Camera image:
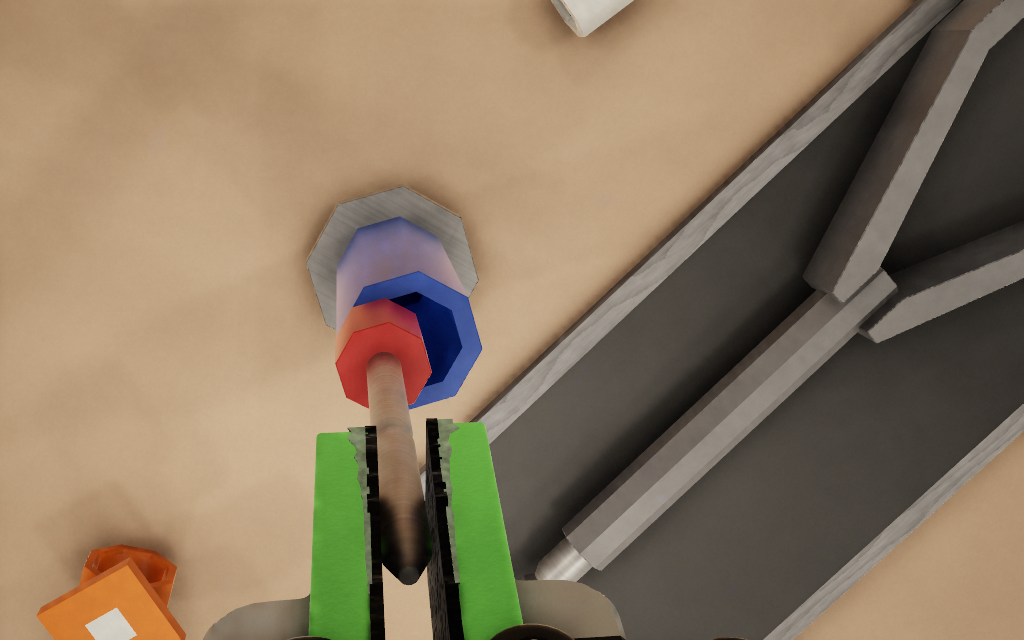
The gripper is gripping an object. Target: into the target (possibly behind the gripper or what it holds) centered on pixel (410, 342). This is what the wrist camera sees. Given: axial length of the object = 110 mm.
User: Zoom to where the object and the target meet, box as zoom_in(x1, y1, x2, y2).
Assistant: zoom_in(160, 180, 460, 480)
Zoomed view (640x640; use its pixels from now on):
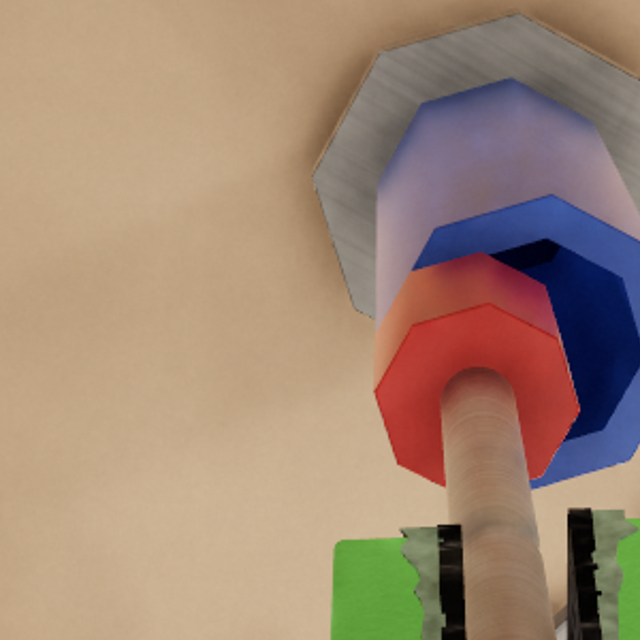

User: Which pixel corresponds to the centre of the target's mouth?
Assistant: [534, 347]

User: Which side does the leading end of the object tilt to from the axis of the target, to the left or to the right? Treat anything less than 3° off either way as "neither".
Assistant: neither

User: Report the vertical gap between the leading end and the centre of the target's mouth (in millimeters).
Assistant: 1.0

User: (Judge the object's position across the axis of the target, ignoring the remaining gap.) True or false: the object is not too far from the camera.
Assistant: True

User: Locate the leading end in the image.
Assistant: [470, 342]

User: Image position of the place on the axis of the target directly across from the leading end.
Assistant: [534, 349]

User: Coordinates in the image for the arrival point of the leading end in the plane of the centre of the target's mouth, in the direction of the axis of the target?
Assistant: [470, 340]

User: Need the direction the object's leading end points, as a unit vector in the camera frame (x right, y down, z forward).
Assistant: [-0.14, -0.25, 0.96]

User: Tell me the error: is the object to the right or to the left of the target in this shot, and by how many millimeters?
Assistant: To the left, 6.3 millimeters

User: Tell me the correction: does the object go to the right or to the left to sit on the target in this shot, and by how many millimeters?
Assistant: To the right, 6.3 millimeters
